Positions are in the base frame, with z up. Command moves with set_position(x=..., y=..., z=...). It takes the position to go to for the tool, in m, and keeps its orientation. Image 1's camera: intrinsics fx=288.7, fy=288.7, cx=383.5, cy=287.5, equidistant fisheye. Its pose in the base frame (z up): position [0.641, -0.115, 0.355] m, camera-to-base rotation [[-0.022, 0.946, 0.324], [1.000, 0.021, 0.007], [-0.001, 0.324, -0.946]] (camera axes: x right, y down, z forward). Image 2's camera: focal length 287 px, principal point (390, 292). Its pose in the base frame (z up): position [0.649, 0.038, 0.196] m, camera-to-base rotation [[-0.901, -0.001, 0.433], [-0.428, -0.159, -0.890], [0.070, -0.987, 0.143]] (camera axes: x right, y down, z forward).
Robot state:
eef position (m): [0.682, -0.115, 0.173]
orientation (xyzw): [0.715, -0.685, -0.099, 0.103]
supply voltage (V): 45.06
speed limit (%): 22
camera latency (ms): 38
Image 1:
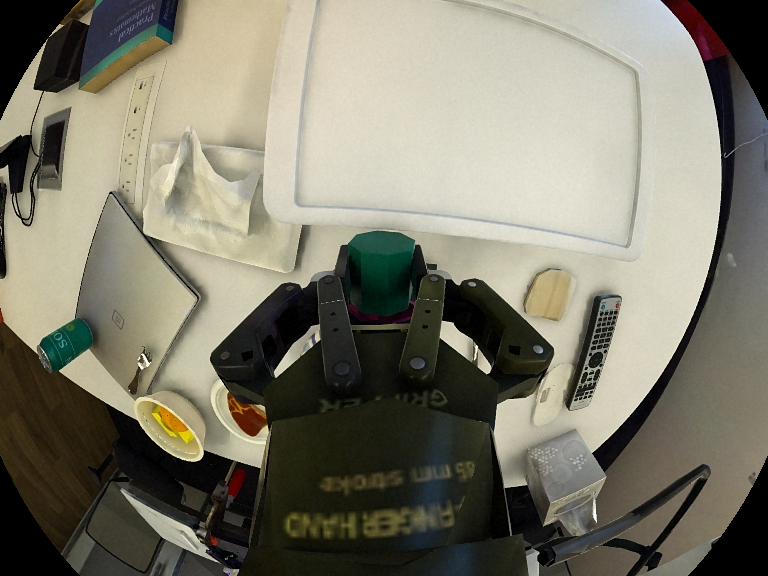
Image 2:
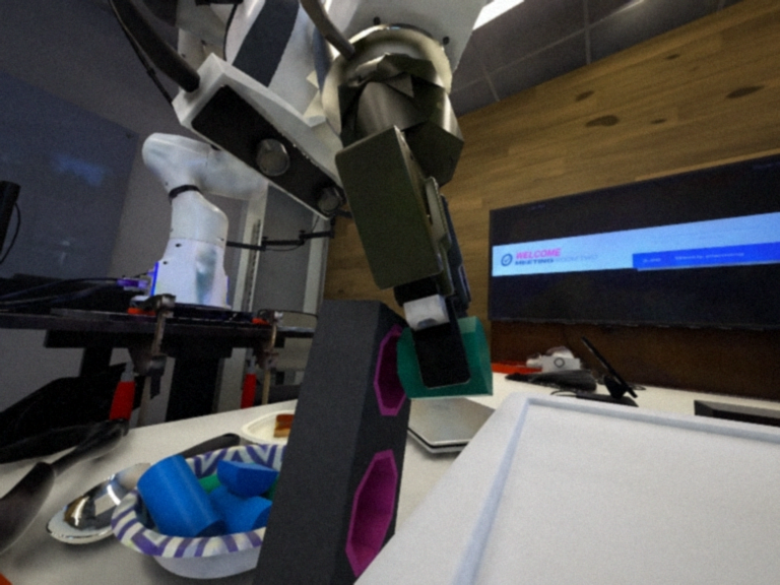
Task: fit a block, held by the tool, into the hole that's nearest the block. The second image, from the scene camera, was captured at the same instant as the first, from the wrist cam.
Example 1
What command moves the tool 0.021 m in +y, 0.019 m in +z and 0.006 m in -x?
set_position(x=0.676, y=-0.094, z=0.192)
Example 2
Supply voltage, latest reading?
45.06 V
